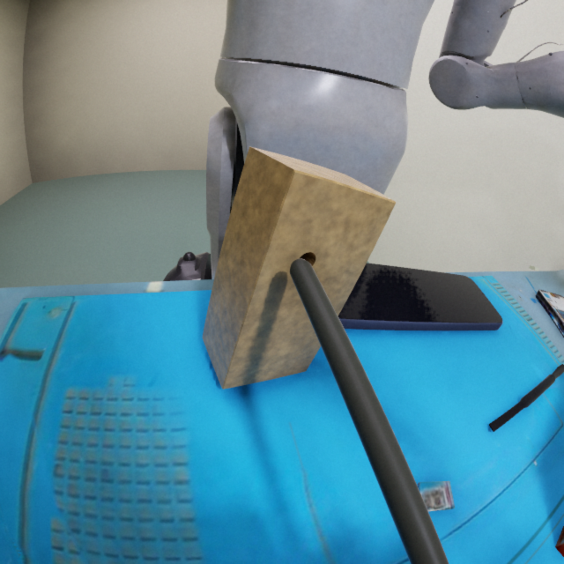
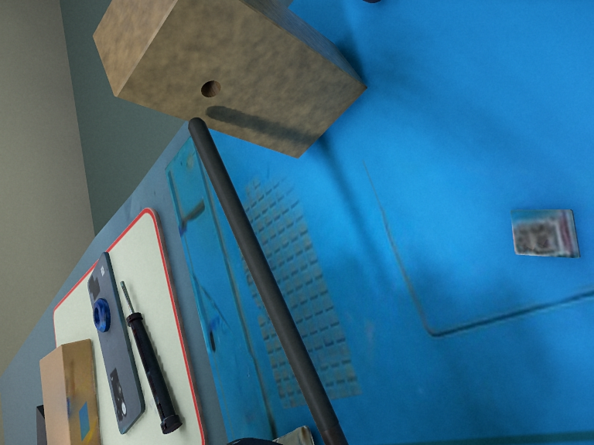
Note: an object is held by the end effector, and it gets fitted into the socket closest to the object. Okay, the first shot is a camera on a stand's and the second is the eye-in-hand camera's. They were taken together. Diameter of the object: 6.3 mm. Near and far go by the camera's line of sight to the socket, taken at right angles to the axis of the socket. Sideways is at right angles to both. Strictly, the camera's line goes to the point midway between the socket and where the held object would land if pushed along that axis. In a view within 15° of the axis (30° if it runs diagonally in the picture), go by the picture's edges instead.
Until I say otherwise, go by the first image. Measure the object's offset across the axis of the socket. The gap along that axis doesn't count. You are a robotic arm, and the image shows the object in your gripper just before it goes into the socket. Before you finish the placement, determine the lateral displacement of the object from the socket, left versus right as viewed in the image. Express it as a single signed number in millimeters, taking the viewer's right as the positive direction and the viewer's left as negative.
-2 mm
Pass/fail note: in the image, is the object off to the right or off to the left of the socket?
Off to the left
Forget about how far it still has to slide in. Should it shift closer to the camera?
No
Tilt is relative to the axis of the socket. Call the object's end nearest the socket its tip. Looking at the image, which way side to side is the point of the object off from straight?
Right
